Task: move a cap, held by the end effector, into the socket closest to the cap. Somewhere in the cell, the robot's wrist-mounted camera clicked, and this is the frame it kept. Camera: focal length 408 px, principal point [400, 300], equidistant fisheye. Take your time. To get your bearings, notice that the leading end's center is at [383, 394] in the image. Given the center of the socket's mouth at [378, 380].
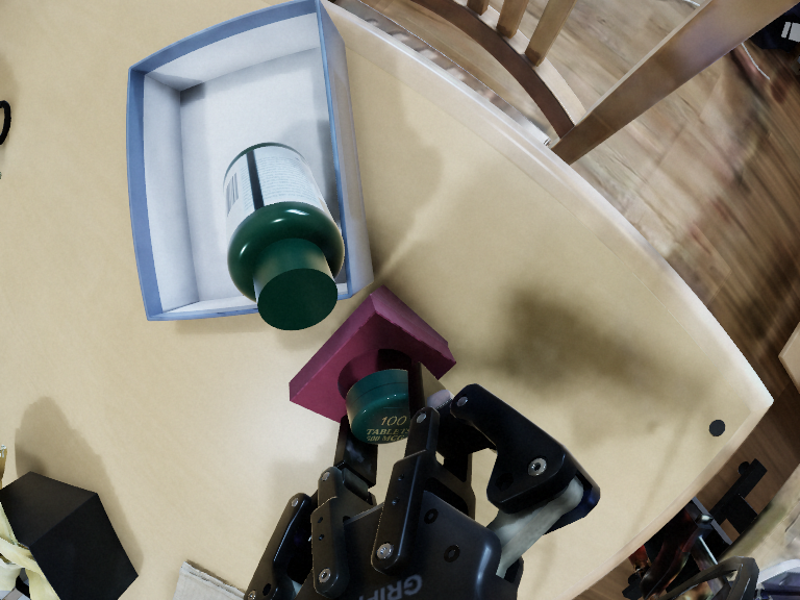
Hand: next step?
Tilt the cap's back end 7.7° toward the viewer, pivoting on its leading end. Then guide it straight in.
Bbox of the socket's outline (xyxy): [337, 348, 417, 408]
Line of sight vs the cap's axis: 54.3°
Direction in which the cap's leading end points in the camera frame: [-0.28, -0.62, 0.74]
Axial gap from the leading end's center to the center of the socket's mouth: 11.2 mm
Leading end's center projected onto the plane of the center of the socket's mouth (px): [379, 379]
